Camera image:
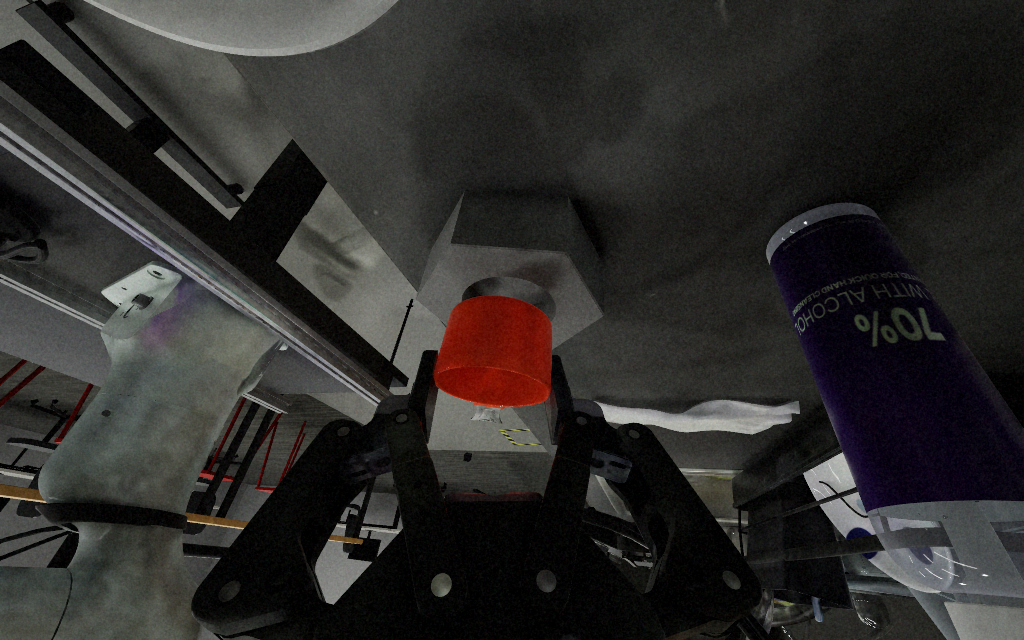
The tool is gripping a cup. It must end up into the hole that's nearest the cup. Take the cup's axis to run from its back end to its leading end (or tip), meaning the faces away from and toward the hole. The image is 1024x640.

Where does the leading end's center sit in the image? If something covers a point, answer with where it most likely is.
[501, 321]
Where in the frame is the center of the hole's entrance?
[508, 308]
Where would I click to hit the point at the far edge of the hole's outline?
[505, 332]
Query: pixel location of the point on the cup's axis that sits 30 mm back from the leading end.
[493, 378]
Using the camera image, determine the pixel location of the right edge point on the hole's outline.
[555, 314]
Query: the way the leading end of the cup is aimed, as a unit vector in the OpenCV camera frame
[0.11, -0.87, 0.49]
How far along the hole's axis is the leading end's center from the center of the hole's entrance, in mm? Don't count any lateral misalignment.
21.0 mm
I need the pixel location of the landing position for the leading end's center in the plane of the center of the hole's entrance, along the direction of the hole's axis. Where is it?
[506, 288]
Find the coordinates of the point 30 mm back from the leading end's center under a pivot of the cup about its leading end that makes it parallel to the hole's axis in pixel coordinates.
[493, 376]
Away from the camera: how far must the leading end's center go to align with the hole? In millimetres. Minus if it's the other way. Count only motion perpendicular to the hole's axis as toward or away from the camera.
17.3
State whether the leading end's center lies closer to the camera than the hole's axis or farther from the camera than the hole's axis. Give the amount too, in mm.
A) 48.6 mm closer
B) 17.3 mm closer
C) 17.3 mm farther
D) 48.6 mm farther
B
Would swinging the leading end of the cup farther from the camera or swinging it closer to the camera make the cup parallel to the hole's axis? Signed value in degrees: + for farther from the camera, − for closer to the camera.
4
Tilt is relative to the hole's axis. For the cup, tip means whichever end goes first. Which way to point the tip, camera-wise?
Away from the camera.
